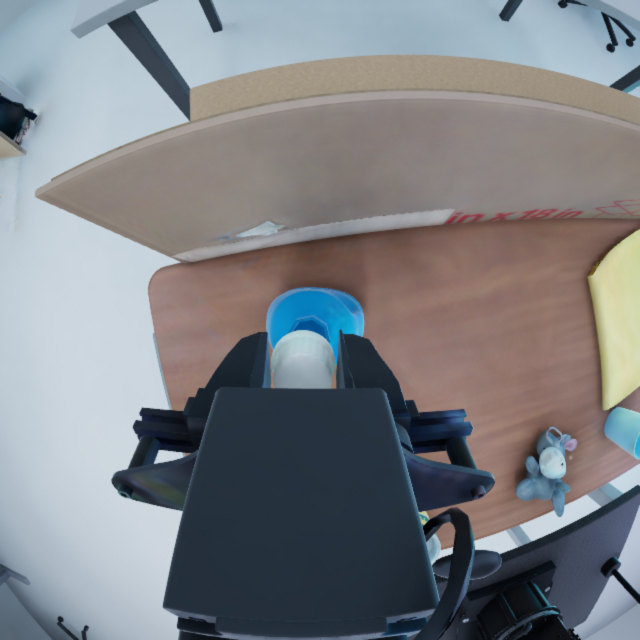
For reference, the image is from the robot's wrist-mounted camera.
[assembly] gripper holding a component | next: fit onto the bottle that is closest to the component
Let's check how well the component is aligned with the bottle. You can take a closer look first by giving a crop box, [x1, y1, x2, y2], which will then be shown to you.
[240, 290, 350, 400]
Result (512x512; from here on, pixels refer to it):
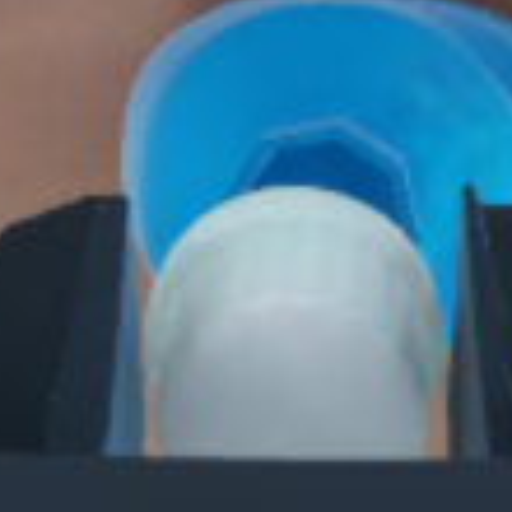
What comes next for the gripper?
Swing the component's rear end 3.5 deg left and 7.0 deg toward the top of the picture, pivoting on its leading end. Shift the component 1.1 mm right and 6.2 mm toward the top of the picture. Then guide it straight on.
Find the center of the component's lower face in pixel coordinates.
(294, 324)
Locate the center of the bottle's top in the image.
(318, 224)
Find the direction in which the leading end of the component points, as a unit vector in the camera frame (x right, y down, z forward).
[-0.04, -0.20, 0.98]
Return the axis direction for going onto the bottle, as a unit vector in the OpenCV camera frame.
[0.02, -0.08, 1.00]
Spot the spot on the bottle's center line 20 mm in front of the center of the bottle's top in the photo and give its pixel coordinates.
(306, 256)
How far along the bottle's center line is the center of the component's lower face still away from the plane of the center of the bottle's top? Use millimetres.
Can't tell exactly when looking along the axis: about 17 to 33 mm. A side view would help.
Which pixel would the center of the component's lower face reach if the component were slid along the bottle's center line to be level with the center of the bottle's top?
(308, 284)
